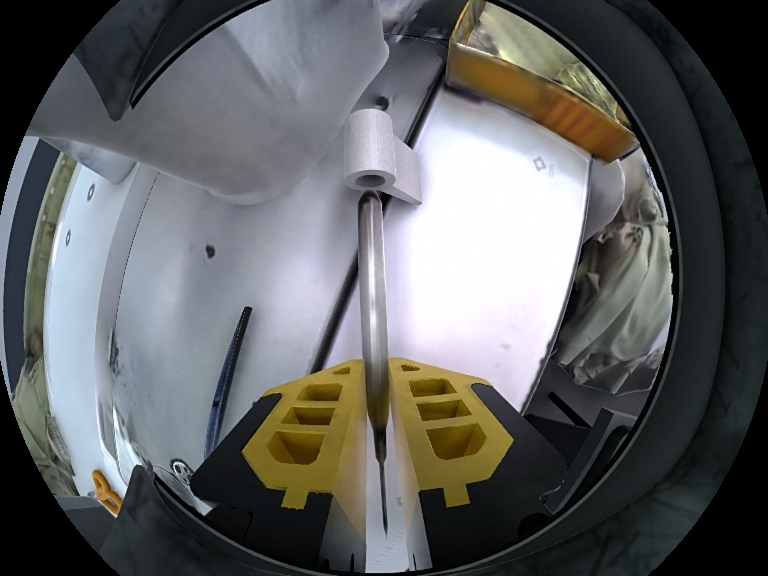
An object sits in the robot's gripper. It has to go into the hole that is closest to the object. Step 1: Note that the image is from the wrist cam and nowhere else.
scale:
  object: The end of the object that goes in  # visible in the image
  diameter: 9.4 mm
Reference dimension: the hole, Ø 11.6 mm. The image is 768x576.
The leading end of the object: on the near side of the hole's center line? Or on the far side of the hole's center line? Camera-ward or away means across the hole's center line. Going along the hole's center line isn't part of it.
far side
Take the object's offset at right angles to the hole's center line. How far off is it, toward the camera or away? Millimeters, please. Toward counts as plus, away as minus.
-4 mm
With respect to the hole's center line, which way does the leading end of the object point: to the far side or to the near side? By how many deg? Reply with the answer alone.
far side, 5 deg
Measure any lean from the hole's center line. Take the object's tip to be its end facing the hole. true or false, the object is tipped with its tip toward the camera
false
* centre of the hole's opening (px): [370, 181]
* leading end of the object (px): [369, 193]
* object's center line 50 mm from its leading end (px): [374, 322]
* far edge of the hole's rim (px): [370, 187]
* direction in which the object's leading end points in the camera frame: [-0.05, -0.99, 0.12]
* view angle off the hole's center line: 65 deg
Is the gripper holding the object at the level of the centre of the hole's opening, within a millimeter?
no
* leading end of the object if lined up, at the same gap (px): [370, 188]
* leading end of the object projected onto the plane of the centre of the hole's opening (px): [368, 185]
